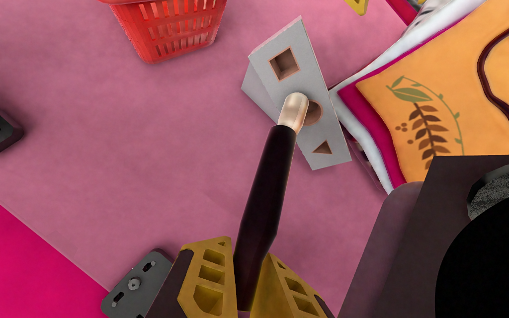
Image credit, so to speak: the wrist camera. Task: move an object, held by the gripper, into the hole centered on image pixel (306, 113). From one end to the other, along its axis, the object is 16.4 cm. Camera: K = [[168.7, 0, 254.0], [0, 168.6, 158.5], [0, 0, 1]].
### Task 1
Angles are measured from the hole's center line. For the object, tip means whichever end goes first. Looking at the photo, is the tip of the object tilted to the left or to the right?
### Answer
To the right.

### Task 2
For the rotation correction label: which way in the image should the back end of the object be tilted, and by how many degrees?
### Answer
Right, 9.0°

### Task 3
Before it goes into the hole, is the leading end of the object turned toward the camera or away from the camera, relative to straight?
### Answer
toward

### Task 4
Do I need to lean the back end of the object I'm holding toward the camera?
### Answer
Yes.

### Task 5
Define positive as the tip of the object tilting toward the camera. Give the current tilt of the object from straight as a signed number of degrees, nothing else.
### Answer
10.9

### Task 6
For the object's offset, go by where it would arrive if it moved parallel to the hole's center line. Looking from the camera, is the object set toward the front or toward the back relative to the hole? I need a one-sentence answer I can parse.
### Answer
It is set toward the front.

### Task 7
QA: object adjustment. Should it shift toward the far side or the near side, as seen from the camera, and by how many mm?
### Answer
Far side, 17.0 mm

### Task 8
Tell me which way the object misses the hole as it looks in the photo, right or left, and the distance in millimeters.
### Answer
Left, 9.6 millimeters

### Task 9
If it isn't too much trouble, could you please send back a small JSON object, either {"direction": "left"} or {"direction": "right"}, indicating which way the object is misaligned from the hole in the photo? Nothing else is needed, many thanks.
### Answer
{"direction": "left"}

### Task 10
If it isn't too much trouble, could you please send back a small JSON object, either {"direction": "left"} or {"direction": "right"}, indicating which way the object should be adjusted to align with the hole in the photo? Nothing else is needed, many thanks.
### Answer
{"direction": "right"}
